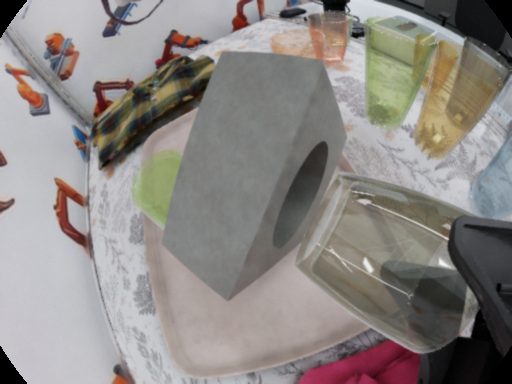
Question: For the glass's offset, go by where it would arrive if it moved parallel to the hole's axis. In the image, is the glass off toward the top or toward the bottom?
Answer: Bottom
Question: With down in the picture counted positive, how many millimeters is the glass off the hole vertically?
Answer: 7.5 mm
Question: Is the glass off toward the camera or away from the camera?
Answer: toward the camera
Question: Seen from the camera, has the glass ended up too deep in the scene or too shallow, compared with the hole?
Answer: Too shallow
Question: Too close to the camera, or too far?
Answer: Too close.
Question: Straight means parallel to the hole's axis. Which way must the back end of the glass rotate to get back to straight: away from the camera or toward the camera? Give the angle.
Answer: Away from the camera, 1.7°
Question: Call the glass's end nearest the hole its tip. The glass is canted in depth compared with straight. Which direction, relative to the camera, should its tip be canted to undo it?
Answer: Toward the camera
